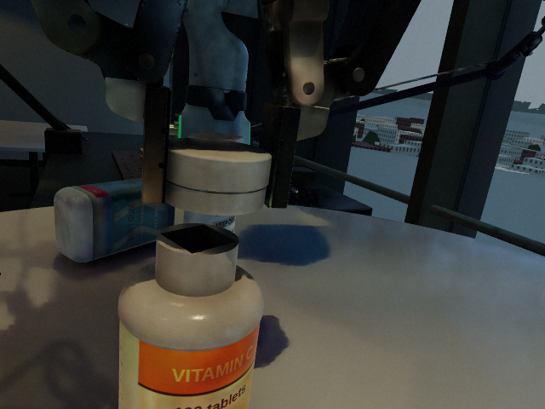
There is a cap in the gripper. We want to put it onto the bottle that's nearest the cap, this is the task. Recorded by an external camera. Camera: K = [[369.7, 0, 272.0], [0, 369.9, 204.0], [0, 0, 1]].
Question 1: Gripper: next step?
Shift the cap 4 mm to the left. Then push it straight on.
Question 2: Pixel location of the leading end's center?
(213,197)
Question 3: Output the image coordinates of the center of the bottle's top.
(198,237)
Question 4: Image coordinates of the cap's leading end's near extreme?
(213,215)
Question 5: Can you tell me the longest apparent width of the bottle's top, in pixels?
83 px
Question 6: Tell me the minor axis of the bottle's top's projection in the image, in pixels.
32 px
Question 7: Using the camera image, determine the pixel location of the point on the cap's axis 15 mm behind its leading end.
(217,158)
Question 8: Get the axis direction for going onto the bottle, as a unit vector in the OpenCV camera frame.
[-0.13, 0.95, 0.29]
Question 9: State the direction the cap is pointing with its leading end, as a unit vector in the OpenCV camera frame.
[-0.13, 0.94, 0.30]
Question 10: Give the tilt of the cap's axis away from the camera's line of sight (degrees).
72°
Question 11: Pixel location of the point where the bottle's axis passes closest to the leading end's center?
(201,197)
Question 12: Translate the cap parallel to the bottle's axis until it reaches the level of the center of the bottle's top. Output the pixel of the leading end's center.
(210,237)
